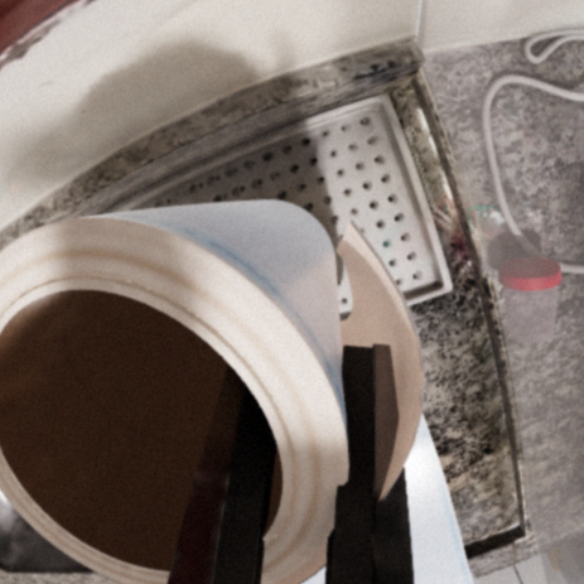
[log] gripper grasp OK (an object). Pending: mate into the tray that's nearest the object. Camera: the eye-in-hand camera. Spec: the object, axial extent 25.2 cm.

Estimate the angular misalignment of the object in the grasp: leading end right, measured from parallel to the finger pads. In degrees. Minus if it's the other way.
0

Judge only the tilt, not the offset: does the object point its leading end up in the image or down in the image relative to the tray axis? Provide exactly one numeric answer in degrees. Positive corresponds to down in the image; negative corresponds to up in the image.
0

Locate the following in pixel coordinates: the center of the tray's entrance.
[217, 266]

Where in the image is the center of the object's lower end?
[269, 268]

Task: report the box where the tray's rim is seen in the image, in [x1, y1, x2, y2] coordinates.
[37, 100, 443, 405]

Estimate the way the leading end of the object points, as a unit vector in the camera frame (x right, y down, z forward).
[0.02, -0.30, 0.95]

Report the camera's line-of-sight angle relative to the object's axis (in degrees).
13

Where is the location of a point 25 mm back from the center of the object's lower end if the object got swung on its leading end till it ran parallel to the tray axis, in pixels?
[264, 273]

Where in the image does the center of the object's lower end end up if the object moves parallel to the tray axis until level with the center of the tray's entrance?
[272, 264]
